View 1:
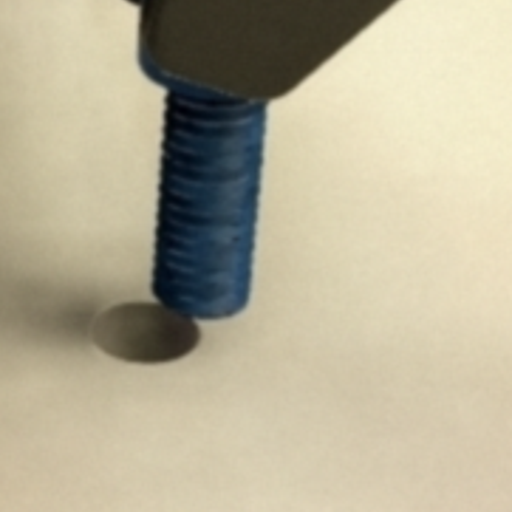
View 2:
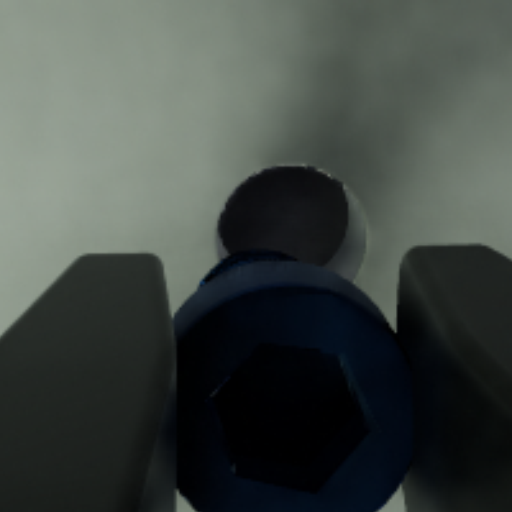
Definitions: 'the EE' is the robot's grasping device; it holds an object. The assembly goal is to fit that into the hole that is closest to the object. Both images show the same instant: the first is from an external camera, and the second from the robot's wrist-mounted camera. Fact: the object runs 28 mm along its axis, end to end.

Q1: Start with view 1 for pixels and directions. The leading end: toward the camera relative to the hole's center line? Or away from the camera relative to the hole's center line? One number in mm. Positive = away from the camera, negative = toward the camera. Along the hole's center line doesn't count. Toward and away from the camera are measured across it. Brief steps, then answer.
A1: Leading end at x=200, y=295, hole at x=144, y=330
Gap along the axis ≈ 4.6 mm
Pushed straight in, it lands at x=197, y=342
Its miss has a component of 8.9 px toward the camera
Scale that way ≈ 6.78 px/mm
Offset = 8.9 / 6.78 = 1.3 mm
Answer: -1.3

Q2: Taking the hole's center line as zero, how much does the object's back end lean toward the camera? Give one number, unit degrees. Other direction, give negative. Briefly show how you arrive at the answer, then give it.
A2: If it were straight, the object would be seen about 58° from end-on
It's seen about 59° from end-on
Its back end leans 59 - 58 = 1° away from the camera, so its leading end points toward the camera
Answer: -1

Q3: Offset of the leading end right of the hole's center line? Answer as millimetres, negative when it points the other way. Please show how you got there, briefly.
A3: Leading end at x=200, y=295, hole at x=144, y=330
Gap along the axis ≈ 4.6 mm
Pushed straight in, it lands at x=197, y=342
Its miss has a component of 52.8 px right
Scale that way ≈ 12.04 px/mm
Offset = 52.8 / 12.04 = 4.4 mm
Answer: 4.4

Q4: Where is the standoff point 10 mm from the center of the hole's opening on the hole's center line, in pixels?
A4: x=150, y=226

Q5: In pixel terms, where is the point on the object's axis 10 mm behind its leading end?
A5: x=209, y=187

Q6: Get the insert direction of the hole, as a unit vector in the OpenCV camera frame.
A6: [-0.05, 0.91, 0.42]

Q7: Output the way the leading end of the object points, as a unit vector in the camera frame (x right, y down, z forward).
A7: [-0.07, 0.91, 0.40]

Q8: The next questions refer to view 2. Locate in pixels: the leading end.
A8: x=258, y=315

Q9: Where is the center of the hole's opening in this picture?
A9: x=291, y=238

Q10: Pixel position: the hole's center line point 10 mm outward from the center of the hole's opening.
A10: x=299, y=259

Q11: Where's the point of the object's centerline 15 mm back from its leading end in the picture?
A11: x=272, y=362

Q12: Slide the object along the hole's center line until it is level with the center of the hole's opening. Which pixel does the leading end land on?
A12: x=256, y=303

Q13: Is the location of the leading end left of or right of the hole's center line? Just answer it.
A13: Left
